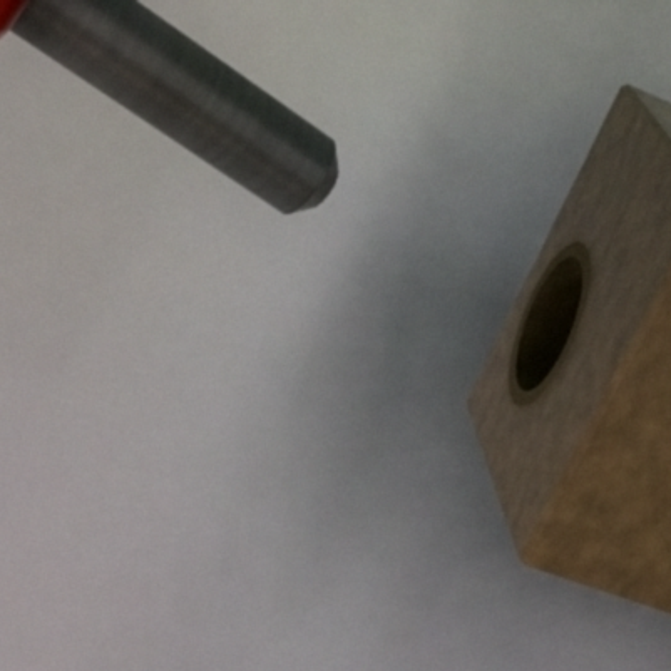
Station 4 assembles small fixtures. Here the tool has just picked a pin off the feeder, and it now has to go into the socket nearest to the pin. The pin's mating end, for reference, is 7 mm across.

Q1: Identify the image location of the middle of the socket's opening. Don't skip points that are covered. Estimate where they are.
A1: (548, 323)

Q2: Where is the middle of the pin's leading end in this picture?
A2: (323, 187)

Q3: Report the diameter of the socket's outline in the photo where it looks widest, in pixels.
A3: 142 px

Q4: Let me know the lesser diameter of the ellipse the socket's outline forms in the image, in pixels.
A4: 46 px

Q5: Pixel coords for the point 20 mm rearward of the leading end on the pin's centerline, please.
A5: (106, 37)

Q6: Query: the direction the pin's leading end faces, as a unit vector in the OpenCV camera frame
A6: [0.72, 0.46, 0.51]

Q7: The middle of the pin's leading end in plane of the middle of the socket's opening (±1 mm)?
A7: no

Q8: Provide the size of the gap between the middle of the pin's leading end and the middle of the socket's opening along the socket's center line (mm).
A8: 22.5 mm

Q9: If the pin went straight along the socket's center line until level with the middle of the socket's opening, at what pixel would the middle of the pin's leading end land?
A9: (576, 287)

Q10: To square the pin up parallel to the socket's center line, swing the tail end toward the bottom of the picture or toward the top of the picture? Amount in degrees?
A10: down, 12 degrees

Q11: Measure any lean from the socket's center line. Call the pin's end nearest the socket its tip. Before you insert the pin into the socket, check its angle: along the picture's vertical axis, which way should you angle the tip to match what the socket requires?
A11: Up

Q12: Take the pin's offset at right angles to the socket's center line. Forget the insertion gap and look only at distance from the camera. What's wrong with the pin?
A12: Too close to the camera.

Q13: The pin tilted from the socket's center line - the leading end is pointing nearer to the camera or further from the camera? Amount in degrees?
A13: further, 9 degrees

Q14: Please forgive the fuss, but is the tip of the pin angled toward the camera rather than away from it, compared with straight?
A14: No
